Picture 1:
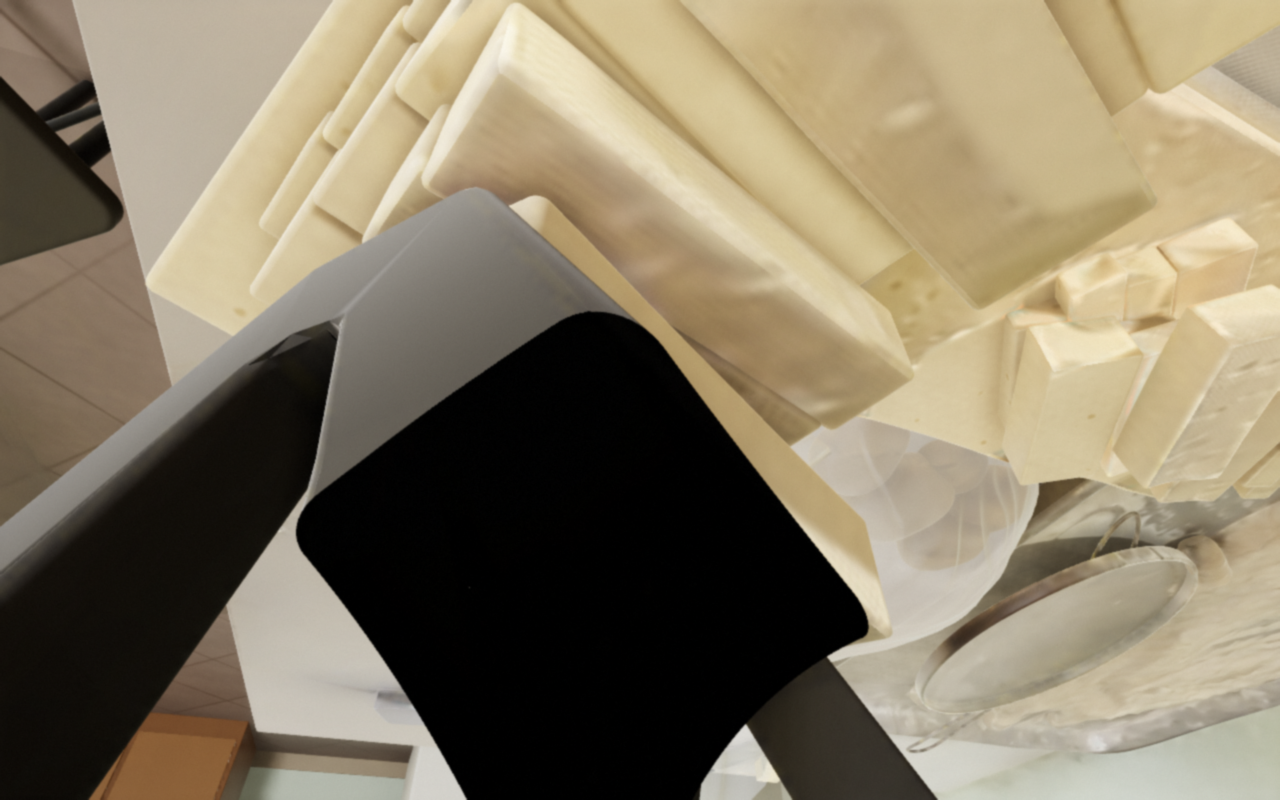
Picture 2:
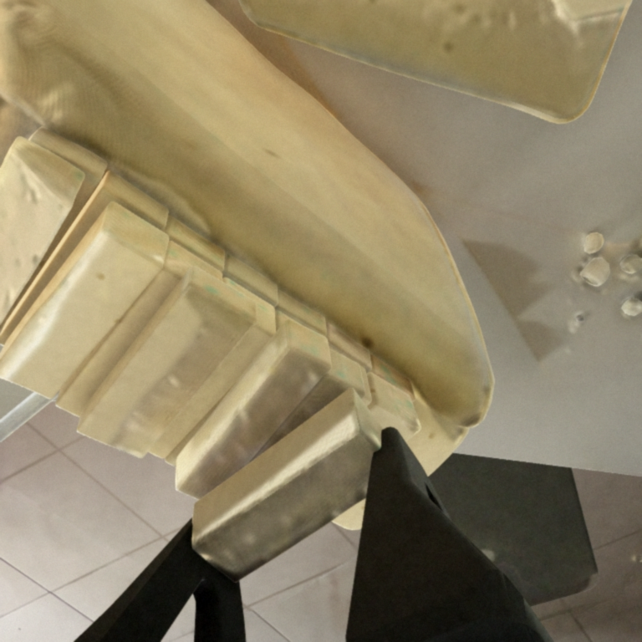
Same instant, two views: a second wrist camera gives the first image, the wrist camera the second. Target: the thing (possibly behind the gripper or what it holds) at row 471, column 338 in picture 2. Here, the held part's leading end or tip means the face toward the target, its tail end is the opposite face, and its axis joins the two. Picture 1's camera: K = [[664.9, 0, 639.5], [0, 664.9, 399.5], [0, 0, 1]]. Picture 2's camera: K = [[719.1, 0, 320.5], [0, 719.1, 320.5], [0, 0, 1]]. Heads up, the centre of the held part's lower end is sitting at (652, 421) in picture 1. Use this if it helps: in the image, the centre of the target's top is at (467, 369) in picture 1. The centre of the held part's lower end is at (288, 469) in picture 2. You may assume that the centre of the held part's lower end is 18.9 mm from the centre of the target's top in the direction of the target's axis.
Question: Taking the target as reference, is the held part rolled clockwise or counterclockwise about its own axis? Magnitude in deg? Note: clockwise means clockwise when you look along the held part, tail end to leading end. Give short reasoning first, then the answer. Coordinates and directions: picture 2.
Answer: Across its leading end, its midline runs from (209, 526) to (377, 406)
Matched to the target, that would run from (219, 531) to (367, 399)
So it's rolled about 7° clockwise
Answer: 7° clockwise

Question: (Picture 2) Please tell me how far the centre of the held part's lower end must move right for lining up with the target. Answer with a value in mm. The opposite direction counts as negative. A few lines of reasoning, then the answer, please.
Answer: Leading end at (288, 469), target at (338, 471)
Gap along the axis ≈ 18.9 mm
Pushed straight on, it lands at (284, 413)
Its miss has a component of 47.2 px left
Scale that way ≈ 3.94 px/mm
Offset = 47.2 / 3.94 = 12.0 mm
Answer: 12.0

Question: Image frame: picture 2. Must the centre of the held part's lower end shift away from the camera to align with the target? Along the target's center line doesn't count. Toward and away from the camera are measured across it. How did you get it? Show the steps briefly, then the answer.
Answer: Picture 2: leading end at (288, 469), target at (338, 471)
Picture 1: leading end at (652, 421), target at (467, 369)
Let g be the gap along the axis, d the offset away from picture 2's camera, and s the offset to the right in picture 2
s ≈ -12.0 mm
In picture 2 it looks -1.8 mm out along the axis: 0.73 g + 0.69 d + 0.03 s = -1.8
In picture 1 it looks 16.9 mm across the axis (right is positive): -0.94 d + 0.34 s = 16.9
Solving: g = 19.1 mm, d = -22.3 mm
Answer: Yes

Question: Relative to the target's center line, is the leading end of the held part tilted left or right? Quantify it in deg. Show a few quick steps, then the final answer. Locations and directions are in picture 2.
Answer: Leading end at (288, 469)
10 mm back along its center line: (290, 505)
If it were straight, that would be at (290, 504)
The difference has a component of 0.6 px left
At about 4.72 px/mm, that's 0.6 / 4.72 = 0.1 mm
Its tail end leans asin(0.1 / 10) = 1° that way, so its leading end points right
Answer: 1° right

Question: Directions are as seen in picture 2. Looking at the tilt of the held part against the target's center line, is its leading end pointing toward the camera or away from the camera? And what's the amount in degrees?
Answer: 1° toward

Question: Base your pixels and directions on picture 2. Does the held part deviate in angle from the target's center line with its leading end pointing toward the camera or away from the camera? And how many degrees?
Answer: 1° toward

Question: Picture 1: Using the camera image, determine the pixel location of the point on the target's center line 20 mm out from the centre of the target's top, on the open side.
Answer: (433, 506)

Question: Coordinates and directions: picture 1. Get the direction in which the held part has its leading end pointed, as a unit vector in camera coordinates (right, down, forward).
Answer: [0.02, -0.72, 0.69]

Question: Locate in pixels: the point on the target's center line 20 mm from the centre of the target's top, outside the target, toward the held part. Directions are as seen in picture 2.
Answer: (347, 532)

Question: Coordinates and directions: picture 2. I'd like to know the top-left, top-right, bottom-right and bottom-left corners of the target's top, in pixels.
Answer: (258, 510), (378, 401), (423, 429), (303, 532)

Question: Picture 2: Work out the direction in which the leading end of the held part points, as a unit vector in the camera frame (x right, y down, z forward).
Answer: [-0.07, -0.58, 0.81]

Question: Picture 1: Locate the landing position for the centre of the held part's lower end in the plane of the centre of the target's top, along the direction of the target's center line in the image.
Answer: (649, 291)
